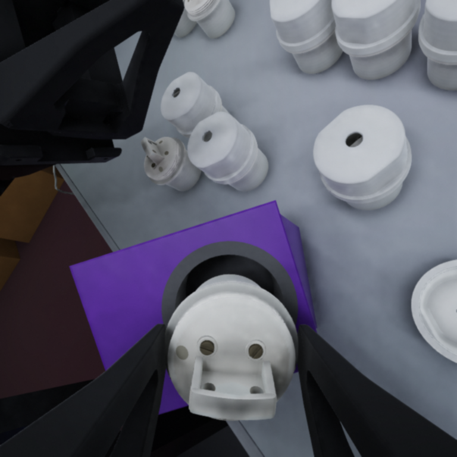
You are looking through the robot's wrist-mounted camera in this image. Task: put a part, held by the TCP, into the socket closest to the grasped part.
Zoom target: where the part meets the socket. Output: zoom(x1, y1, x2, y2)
zoom(20, 187, 290, 457)
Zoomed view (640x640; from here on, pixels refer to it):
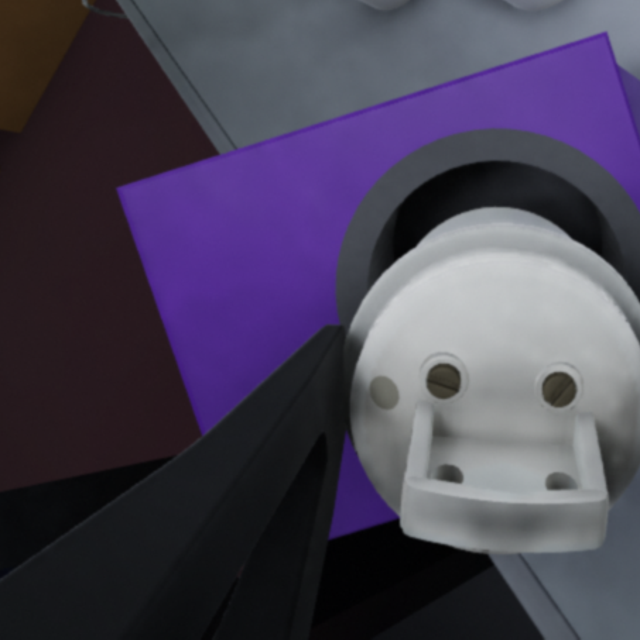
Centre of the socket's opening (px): (497, 289)
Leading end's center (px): (497, 304)
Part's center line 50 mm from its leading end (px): (504, 453)
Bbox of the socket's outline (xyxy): [368, 161, 626, 415]
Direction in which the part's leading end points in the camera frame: [-0.01, -0.07, 1.00]
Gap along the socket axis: 1.2 mm
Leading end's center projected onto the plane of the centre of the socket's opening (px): (497, 302)
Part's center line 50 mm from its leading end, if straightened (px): (495, 443)
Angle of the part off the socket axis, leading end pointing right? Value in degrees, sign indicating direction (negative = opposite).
-1.3
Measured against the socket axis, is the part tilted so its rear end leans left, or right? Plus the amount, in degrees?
Right, 1.3°
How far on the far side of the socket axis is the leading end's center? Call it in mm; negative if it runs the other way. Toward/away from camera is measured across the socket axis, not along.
+2.6
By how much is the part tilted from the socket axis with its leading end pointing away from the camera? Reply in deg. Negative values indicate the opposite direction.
-1.4
